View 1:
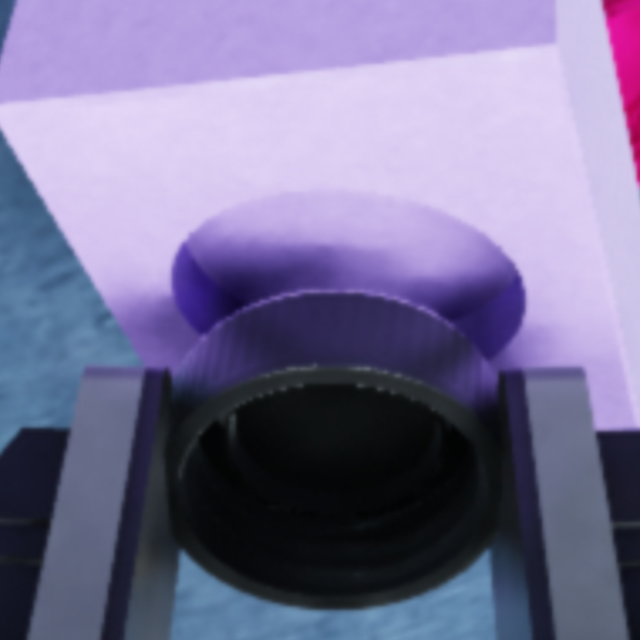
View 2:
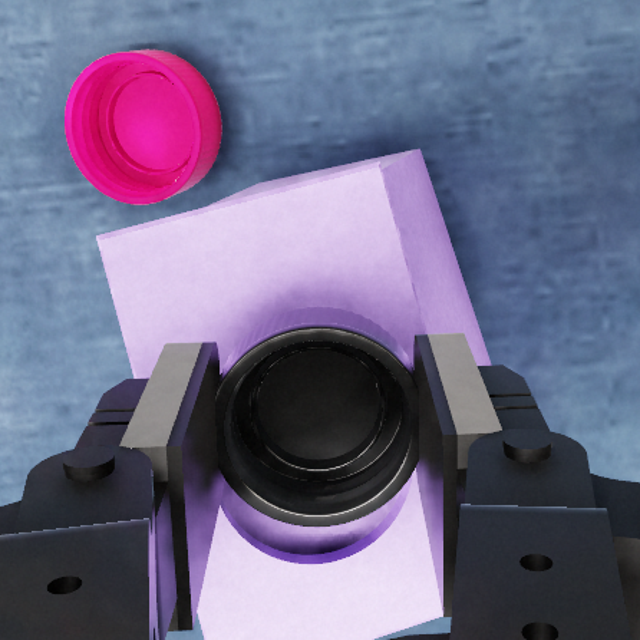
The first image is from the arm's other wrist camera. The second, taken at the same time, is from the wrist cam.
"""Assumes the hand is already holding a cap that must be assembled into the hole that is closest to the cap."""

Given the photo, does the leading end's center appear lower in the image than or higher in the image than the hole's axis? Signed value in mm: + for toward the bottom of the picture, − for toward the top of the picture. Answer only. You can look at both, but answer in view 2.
-10
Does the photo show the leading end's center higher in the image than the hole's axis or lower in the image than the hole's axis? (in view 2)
higher
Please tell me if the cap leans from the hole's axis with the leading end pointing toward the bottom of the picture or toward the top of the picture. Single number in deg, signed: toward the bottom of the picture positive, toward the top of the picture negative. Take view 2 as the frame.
-17
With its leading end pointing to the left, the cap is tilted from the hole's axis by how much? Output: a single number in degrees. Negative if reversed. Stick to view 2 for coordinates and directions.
-4
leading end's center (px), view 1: (335, 412)
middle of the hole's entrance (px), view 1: (347, 298)
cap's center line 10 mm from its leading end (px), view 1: (333, 494)
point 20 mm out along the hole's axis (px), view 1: (325, 510)
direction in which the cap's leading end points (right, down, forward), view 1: [0.06, -0.48, 0.87]
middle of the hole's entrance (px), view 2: (314, 462)
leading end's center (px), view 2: (318, 400)
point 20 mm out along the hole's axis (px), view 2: (323, 484)
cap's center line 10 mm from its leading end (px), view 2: (318, 428)
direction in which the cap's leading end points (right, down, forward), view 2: [-0.07, -0.23, 0.97]
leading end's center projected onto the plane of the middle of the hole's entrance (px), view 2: (316, 397)
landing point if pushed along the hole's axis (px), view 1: (341, 358)
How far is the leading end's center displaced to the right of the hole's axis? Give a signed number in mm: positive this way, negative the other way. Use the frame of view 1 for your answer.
0
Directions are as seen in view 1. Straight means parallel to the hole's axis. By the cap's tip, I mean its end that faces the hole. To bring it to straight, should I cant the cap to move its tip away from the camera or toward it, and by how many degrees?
Tip toward the camera, 17°
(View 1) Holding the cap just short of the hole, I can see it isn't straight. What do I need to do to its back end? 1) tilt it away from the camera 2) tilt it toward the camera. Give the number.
1
